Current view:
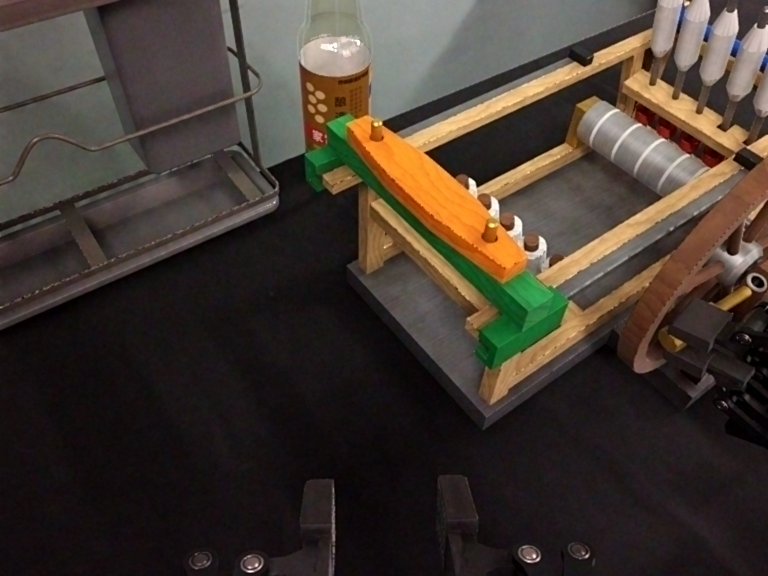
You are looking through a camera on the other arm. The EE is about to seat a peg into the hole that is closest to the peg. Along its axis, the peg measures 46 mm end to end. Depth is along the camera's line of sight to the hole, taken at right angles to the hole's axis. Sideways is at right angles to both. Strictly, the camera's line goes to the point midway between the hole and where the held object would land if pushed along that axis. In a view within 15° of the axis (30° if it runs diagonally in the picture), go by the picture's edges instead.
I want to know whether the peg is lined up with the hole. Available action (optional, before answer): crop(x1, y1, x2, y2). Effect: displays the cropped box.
crop(668, 240, 768, 340)
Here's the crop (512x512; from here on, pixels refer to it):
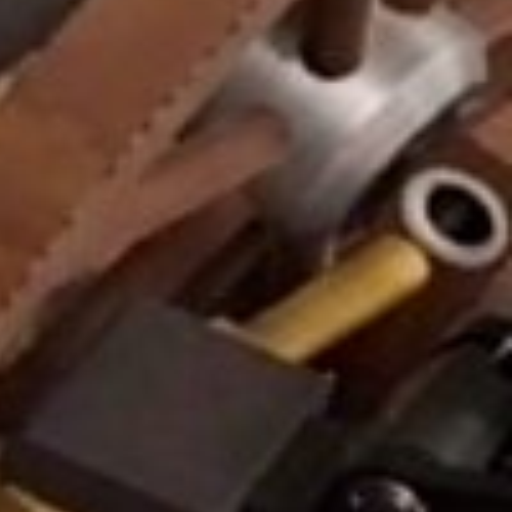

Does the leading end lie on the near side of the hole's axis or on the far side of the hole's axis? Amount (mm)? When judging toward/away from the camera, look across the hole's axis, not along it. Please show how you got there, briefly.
Leading end at (409, 256), hole at (455, 217)
Gap along the axis ≈ 7.2 mm
Pushed straight in, it lands at (460, 218)
Its miss has a component of 2.7 px to the near side
Scale that way ≈ 9.22 px/mm
Offset = 2.7 / 9.22 = 0.3 mm
=> Near side, 0.3 mm

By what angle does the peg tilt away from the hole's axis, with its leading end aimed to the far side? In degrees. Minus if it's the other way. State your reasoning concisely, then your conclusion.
If it were straight, the peg would be seen about 44° from end-on
It's seen about 53° from end-on
Its rear end leans 53 - 44 = 9° to the far side, so its leading end points to the near side
=> -9
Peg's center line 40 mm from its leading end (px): (50, 485)
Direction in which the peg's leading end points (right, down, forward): [0.86, -0.47, 0.22]
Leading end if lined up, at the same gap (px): (405, 256)
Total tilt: 9 degrees
